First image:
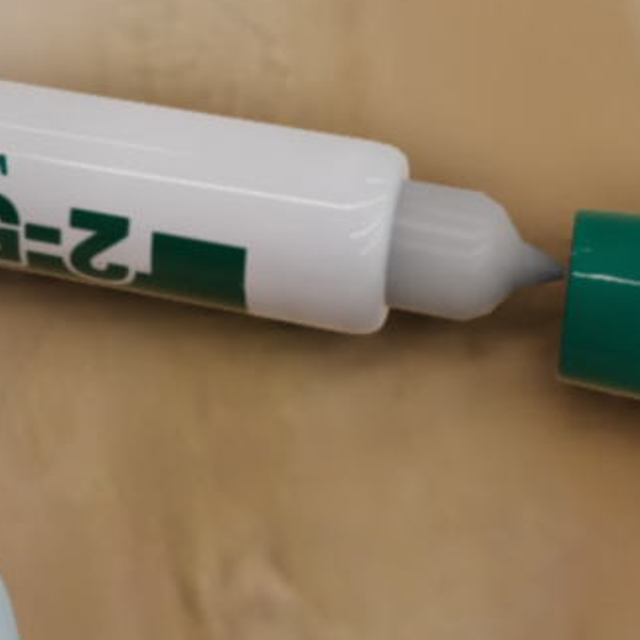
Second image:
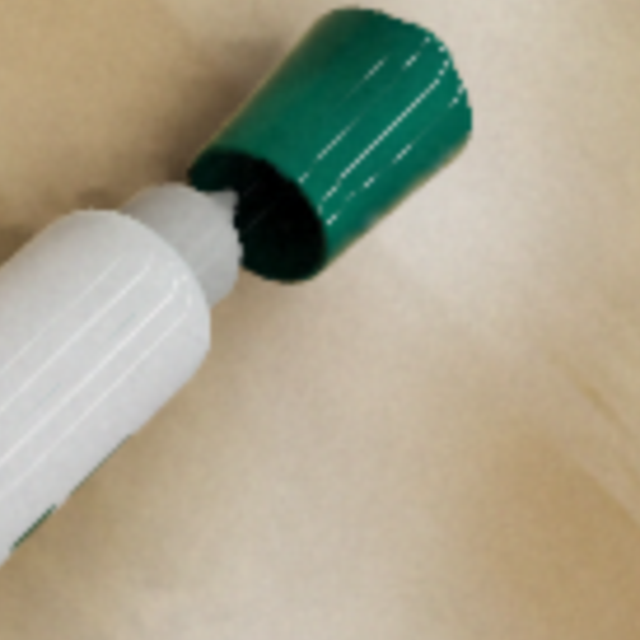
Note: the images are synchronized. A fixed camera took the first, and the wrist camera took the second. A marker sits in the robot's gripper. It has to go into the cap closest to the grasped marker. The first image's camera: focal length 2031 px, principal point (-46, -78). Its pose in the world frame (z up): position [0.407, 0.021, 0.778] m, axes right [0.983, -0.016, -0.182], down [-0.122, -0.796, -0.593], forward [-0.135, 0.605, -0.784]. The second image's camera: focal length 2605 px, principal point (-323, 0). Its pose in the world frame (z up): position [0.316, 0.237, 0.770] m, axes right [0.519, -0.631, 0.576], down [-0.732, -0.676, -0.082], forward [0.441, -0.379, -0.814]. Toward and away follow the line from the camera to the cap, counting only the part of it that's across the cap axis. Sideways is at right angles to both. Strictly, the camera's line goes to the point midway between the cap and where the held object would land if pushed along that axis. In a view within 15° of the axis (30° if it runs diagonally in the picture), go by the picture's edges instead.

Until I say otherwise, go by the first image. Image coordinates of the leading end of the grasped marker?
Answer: (565, 272)

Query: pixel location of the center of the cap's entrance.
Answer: (566, 293)

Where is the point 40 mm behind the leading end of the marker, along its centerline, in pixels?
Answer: (130, 195)

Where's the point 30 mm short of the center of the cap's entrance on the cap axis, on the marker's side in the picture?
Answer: (229, 240)

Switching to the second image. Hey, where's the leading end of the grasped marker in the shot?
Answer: (233, 194)

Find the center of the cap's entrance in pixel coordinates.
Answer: (256, 216)

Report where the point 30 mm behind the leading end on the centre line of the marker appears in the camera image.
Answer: (28, 384)

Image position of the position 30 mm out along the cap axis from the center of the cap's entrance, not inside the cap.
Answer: (54, 414)

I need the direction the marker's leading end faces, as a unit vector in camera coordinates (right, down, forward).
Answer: [0.68, -0.49, 0.54]

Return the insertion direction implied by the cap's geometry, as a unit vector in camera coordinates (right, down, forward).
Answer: [0.68, -0.51, 0.53]

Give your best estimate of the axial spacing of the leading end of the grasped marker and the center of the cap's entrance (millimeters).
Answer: 0 mm

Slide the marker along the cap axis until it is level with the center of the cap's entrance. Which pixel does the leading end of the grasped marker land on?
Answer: (234, 192)

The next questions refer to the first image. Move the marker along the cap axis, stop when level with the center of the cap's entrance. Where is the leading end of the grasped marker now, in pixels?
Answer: (568, 273)

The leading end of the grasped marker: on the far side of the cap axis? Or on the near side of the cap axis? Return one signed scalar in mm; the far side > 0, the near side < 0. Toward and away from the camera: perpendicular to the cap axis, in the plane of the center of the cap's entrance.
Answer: +2

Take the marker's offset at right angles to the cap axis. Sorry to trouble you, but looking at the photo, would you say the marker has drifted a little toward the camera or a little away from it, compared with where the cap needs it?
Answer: away

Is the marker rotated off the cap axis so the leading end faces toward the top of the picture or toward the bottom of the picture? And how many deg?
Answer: down, 1°

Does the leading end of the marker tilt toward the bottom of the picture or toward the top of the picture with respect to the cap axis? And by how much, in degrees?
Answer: down, 1°

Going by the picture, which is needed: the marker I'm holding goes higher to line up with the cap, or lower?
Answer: lower

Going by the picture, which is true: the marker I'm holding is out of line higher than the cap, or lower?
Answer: higher
